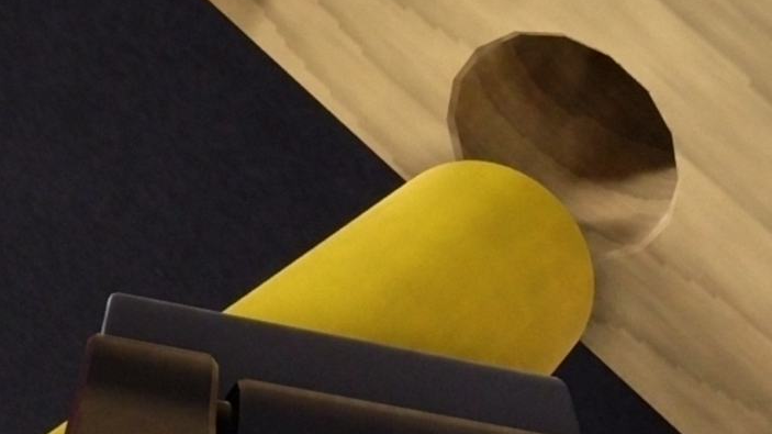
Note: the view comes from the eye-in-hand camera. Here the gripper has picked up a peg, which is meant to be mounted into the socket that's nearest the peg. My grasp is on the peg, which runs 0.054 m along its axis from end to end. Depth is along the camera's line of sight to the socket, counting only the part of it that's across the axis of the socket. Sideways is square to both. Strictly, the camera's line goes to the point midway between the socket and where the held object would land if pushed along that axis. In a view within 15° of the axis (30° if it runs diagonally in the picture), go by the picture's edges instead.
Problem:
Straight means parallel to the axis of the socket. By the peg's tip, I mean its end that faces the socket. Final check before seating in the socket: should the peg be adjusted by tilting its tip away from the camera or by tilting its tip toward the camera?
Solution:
It should be adjusted by tilting its tip 16.7° toward the camera.

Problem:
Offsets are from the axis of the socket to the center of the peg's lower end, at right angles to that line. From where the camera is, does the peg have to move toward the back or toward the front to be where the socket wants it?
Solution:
front

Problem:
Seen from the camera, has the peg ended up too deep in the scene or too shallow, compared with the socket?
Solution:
Too deep

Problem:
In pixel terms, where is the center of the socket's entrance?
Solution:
x=560, y=150

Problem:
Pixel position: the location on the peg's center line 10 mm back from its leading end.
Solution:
x=429, y=322

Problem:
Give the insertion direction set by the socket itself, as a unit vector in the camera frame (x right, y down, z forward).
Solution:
[0.51, -0.53, 0.68]

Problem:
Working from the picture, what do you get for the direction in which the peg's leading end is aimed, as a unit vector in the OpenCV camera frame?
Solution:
[0.38, -0.33, 0.86]

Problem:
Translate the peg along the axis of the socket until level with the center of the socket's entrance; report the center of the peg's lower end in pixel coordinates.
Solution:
x=516, y=236

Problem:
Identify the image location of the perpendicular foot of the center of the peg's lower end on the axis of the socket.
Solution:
x=530, y=181
